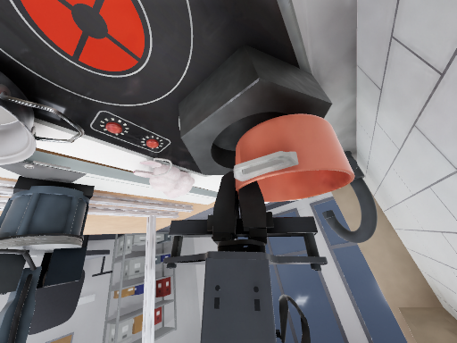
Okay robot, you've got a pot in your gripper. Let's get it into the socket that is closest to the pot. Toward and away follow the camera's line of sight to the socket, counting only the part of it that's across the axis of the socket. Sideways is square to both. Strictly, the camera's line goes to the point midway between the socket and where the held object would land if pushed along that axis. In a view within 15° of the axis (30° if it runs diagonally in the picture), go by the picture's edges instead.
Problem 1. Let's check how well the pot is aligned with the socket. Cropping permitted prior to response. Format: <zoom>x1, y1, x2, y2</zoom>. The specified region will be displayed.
<zoom>160, 20, 410, 270</zoom>
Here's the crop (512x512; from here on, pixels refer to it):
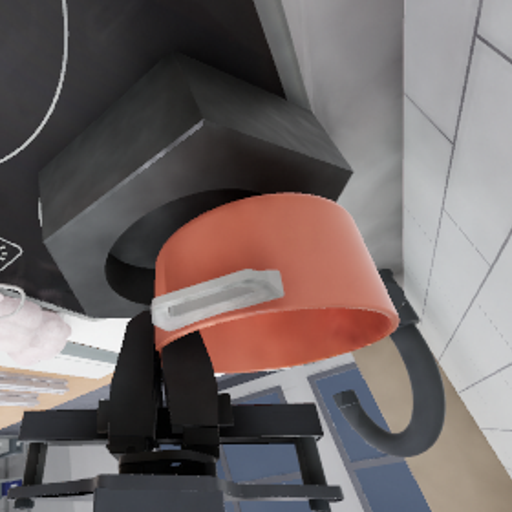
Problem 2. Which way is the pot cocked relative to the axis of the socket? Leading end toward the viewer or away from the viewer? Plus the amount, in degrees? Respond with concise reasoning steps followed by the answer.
Leading end at [246, 253]
30 mm back along its center line: [259, 317]
If it were straight, that would be at [271, 314]
The difference has a component of 0.6 px away from the viewer
At about 0.88 px/mm, that's 0.6 / 0.88 = 0.7 mm
Its back end leans asin(0.7 / 30) = 1° that way, so its leading end points toward the viewer
So: toward, 1°
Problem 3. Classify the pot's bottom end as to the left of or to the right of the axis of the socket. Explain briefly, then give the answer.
Leading end at [246, 253], socket at [194, 260]
Gap along the axis ≈ 6.8 mm
Pushed straight in, it lands at [241, 240]
Its miss has a component of 50.7 px to the right
Scale that way ≈ 2.3 px/mm
Offset = 50.7 / 2.3 = 22.0 mm
So: right
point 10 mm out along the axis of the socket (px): [200, 278]
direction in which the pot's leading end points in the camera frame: [-0.05, -0.92, 0.38]
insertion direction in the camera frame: [-0.19, -0.87, 0.45]
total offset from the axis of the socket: 22.0 mm
